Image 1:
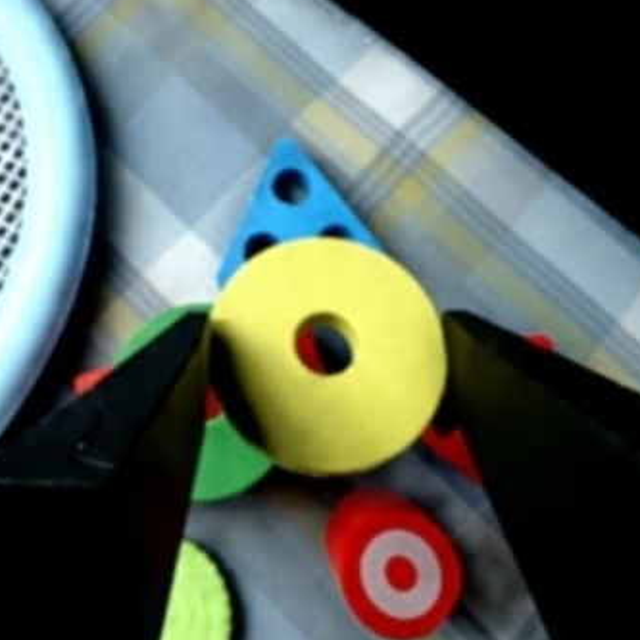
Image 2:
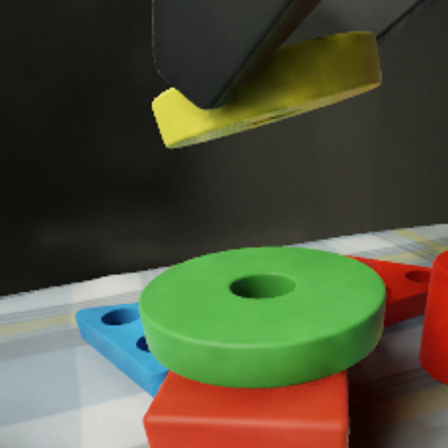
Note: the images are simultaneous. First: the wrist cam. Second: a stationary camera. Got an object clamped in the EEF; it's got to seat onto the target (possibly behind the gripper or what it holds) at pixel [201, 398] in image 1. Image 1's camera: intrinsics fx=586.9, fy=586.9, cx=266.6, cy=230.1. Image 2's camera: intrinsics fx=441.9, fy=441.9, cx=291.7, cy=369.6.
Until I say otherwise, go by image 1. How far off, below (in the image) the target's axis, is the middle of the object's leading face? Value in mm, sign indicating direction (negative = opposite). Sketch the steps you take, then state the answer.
Leading end at (322, 355), target at (201, 398)
Gap along the axis ≈ 24.3 mm
Pushed straight on, it lands at (310, 360)
Its miss has a component of 38.0 px toward the top of the picture
Scale that way ≈ 4.44 px/mm
Offset = 38.0 / 4.44 = 8.6 mm
So: -8.6

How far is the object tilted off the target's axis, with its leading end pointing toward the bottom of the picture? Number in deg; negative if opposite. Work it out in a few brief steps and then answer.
Leading end at (322, 355)
10 mm back along its center line: (328, 339)
If it were straight, that would be at (329, 352)
The difference has a component of 13.9 px toward the top of the picture
At about 5.7 px/mm, that's 13.9 / 5.7 = 2.4 mm
Its rear end leans asin(2.4 / 10) = 14° that way, so its leading end points toward the bottom of the picture
So: 14
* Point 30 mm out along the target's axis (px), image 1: (187, 402)
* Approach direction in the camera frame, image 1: [-0.02, 0.25, 0.97]
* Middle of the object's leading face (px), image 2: (272, 118)
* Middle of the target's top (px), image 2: (263, 284)
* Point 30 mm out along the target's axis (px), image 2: (249, 87)
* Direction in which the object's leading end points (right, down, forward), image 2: [0.25, 0.85, 0.45]
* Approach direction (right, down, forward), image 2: [0.03, 0.83, 0.55]
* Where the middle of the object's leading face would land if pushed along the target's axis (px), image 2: (277, 239)

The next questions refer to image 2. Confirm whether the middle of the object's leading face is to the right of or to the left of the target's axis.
Right

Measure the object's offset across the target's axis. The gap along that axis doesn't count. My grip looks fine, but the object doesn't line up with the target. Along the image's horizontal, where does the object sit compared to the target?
To the right of it.

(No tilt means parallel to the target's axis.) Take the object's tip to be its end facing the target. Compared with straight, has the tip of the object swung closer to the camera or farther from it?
closer
